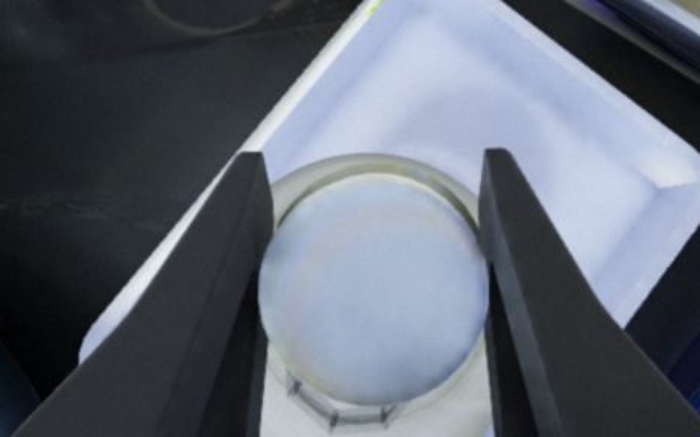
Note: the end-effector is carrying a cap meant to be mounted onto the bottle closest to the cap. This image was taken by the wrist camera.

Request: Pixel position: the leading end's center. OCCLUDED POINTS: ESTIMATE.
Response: (377, 272)
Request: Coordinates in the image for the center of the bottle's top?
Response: (353, 362)
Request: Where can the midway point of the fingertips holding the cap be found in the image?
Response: (375, 176)
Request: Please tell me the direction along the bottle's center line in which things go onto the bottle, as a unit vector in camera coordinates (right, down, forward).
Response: [-0.04, 0.13, 0.99]
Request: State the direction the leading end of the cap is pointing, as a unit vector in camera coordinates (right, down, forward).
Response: [-0.02, 0.03, 1.00]
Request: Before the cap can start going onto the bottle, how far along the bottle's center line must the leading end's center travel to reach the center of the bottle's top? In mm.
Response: Hard to tell from nearly end-on: about 14 to 30 mm. A side view would settle it.
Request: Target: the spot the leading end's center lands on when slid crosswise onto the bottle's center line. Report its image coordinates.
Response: (347, 385)
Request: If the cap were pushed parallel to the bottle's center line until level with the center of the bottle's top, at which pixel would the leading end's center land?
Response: (378, 267)
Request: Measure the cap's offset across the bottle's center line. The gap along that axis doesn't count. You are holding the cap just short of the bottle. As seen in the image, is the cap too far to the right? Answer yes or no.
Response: Yes
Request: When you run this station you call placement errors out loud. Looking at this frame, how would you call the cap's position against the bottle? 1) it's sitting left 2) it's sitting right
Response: 2
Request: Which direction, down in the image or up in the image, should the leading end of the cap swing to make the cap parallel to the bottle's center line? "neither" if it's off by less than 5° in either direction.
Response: Down
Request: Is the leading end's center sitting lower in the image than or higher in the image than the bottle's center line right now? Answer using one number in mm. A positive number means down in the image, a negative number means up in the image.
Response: -16.3
